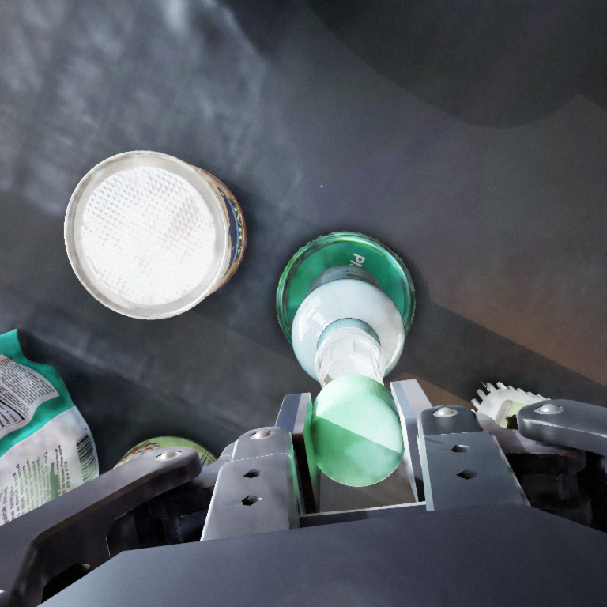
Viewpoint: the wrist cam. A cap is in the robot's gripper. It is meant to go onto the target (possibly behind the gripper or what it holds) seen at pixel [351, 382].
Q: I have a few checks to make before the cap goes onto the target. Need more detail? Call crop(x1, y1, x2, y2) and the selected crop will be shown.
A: crop(260, 280, 430, 450)
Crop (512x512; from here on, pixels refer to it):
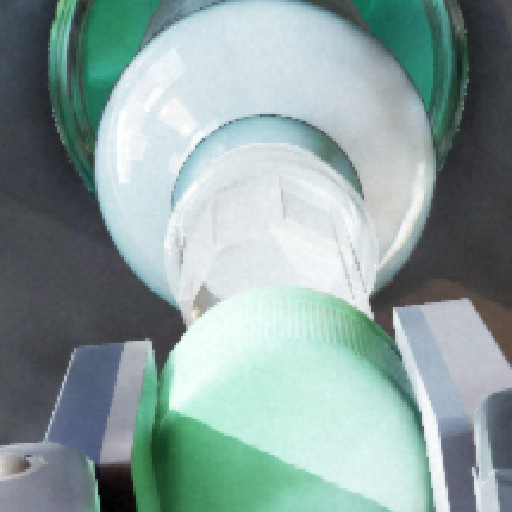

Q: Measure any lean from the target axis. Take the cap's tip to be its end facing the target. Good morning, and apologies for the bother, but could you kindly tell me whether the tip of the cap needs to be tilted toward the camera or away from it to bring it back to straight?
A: Toward

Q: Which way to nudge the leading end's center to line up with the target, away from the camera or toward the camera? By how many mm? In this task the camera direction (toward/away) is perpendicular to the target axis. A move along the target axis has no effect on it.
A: toward, 6.1 mm

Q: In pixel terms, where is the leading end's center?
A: (285, 408)

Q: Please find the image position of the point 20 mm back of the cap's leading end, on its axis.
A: (292, 475)

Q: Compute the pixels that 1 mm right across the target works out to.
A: 9.5

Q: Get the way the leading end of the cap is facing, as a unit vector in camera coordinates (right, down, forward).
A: [0.07, -0.08, 0.99]

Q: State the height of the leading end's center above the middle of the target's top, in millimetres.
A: 12.5 mm

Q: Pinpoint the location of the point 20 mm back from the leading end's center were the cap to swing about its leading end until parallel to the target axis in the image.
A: (292, 495)

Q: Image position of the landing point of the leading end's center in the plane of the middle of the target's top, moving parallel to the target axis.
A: (281, 364)
